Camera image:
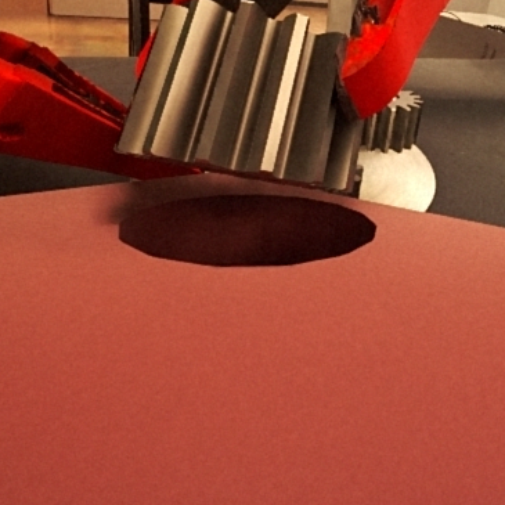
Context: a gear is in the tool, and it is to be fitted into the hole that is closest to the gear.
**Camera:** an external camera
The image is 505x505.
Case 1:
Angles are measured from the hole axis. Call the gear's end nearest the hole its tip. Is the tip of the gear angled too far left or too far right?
Too far left

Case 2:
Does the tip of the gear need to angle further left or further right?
Further right

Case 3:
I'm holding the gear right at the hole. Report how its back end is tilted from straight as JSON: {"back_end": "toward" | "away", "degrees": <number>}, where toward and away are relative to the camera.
{"back_end": "away", "degrees": 12}

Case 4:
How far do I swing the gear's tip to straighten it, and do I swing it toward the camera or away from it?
12°, away from the camera

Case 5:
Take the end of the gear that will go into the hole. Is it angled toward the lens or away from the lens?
Toward the lens

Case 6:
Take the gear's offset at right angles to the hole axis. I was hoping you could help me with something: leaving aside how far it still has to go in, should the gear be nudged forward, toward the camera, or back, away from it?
forward

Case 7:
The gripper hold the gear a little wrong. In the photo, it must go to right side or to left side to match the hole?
Right side
